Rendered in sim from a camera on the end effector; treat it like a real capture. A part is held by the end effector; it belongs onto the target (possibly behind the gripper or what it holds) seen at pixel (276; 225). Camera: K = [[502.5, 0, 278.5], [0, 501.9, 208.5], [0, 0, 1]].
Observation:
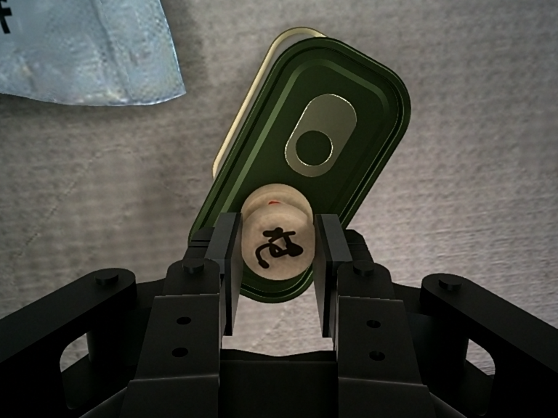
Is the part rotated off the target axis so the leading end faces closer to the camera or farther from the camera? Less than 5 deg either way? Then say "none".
none
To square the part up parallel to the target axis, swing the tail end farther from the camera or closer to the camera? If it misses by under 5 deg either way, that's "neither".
neither
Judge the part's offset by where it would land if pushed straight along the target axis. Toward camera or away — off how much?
2 mm away from the camera.
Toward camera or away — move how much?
2 mm toward the camera.
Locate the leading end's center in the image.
(278, 234)
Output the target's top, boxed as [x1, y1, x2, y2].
[241, 192, 311, 256]
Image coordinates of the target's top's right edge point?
(312, 223)
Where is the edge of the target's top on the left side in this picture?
(241, 227)
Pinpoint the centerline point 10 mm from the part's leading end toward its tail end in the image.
(278, 248)
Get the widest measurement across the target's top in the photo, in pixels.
70 px
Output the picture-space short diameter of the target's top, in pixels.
64 px
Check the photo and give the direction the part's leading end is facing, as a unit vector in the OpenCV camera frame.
[0.00, -0.39, 0.92]
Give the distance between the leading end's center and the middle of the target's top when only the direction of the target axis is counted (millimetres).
3 mm
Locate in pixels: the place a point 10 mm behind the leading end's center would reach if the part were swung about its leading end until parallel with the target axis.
(279, 248)
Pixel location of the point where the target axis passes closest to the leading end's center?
(276, 229)
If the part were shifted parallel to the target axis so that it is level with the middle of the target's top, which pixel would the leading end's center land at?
(278, 231)
